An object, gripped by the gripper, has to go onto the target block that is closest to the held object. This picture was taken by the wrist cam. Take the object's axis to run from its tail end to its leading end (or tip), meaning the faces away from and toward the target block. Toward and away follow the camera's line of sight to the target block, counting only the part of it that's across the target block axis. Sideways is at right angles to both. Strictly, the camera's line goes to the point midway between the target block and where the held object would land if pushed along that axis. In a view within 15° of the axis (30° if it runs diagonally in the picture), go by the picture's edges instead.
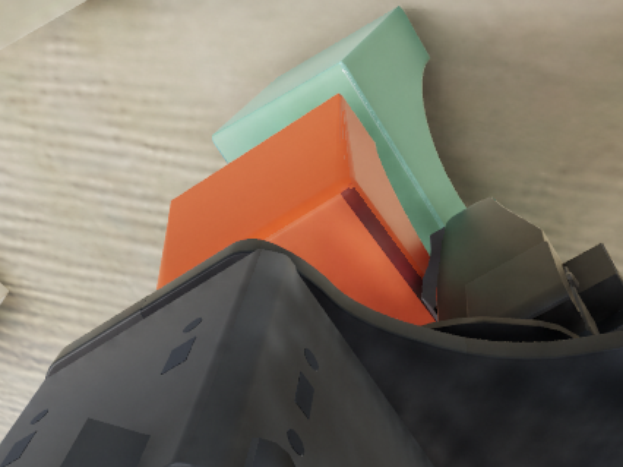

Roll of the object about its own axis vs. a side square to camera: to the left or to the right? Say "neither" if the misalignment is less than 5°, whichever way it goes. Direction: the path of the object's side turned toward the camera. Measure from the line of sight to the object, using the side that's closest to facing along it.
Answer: left
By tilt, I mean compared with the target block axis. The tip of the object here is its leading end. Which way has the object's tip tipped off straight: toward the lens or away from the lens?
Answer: Away from the lens, by 14°.
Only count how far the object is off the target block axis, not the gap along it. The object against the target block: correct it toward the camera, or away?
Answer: away
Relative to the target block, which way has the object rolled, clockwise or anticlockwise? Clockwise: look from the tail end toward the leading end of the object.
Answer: clockwise
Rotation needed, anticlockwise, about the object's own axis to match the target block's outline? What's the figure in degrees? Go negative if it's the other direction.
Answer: 2
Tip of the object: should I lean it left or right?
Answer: Right.
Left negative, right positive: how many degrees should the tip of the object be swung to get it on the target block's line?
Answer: 21°
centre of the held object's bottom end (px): [359, 284]
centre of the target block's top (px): [366, 248]
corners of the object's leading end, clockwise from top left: [169, 200], [338, 89], [526, 358], [376, 437]
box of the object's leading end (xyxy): [169, 89, 526, 437]
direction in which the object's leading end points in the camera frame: [-0.04, -0.57, 0.82]
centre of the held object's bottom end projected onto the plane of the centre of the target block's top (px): [384, 247]
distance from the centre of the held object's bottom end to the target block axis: 3 mm
